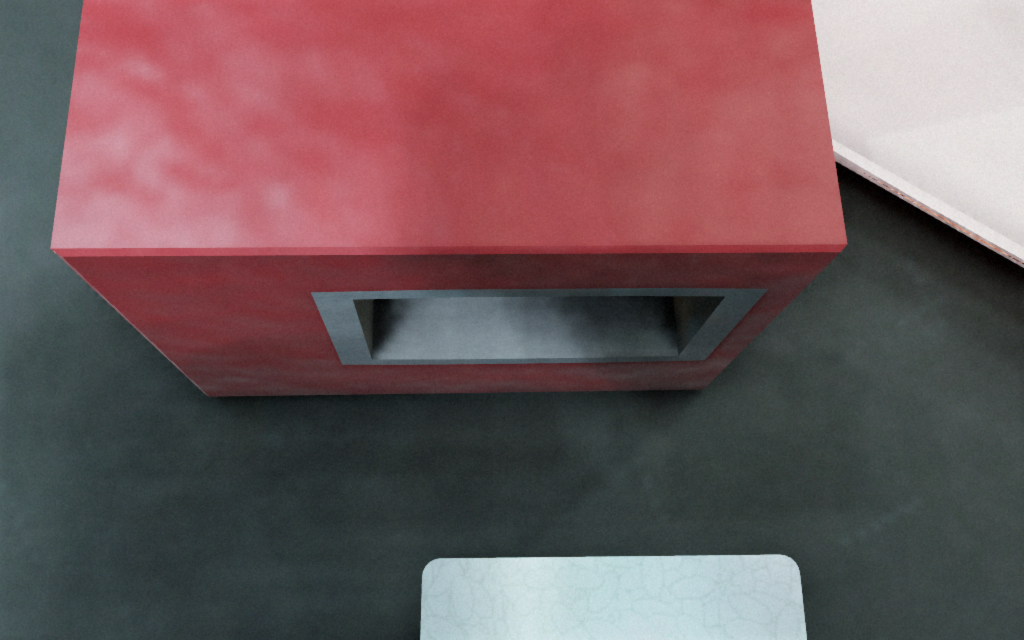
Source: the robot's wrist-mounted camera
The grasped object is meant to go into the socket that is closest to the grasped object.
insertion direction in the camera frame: [-0.03, -0.95, 0.31]
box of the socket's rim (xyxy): [352, 295, 726, 360]
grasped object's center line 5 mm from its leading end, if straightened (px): (607, 613)
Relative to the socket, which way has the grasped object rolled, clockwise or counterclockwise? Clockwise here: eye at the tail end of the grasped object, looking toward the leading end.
counterclockwise
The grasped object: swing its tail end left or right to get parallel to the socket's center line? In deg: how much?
right, 1°
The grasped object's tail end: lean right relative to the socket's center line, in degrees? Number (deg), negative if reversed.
-1
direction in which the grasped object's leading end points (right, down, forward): [0.00, -0.94, 0.35]
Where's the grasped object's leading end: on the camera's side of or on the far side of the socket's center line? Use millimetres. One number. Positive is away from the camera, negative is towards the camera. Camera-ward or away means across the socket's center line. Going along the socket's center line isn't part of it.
3.2
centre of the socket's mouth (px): (533, 330)
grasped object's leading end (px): (604, 566)
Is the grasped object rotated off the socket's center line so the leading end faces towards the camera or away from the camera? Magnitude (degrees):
away, 2°
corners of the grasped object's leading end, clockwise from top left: (422, 558), (798, 553), (758, 574), (447, 577)
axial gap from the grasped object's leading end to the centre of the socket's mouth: 27.0 mm
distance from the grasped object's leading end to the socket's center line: 7.6 mm
